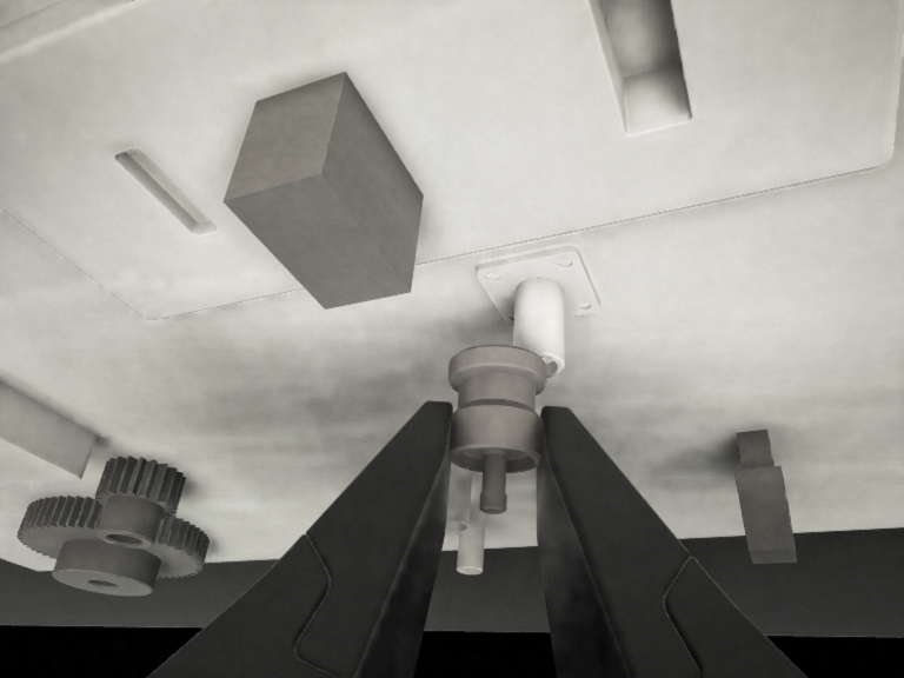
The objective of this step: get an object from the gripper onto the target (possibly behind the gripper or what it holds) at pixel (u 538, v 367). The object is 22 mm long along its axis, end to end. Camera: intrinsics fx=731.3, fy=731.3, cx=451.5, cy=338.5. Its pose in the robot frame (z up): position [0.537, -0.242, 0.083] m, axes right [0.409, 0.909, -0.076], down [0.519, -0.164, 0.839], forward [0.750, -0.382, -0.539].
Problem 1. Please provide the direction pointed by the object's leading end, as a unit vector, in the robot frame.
[-0.11, 0.03, -0.99]
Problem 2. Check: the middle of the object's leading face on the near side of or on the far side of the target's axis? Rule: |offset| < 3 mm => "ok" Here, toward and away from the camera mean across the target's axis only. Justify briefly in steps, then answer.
Leading end at (497, 364), target at (538, 367)
Gap along the axis ≈ 3.7 mm
Pushed straight on, it lands at (498, 343)
Its miss has a component of 21.8 px to the near side
Scale that way ≈ 3.34 px/mm
Offset = 21.8 / 3.34 = 6.5 mm
Answer: Near side
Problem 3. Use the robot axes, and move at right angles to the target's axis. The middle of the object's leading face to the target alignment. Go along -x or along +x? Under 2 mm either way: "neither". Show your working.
Move right ≈ 6.3 mm, along [0.35, 0.94, 0.00]
Move to the far side ≈ 6.5 mm, along [0.94, -0.35, 0.00]
x: 6.3 × 0.35 + 6.5 × 0.94 = 8.3 mm
Answer: +x
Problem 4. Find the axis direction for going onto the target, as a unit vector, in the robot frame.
[0.00, 0.00, -1.00]
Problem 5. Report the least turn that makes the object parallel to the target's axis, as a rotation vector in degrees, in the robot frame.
[-2, -7, 0]
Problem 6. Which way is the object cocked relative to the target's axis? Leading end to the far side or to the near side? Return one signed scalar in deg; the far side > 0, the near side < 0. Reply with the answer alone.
-7
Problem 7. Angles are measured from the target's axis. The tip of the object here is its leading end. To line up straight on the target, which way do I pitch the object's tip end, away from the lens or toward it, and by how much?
Away from the lens, 7°
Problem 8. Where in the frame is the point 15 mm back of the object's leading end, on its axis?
(494, 460)
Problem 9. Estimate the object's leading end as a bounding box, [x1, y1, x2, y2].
[449, 343, 546, 383]
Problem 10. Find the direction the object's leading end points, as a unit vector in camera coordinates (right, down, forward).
[0.06, -0.90, 0.44]
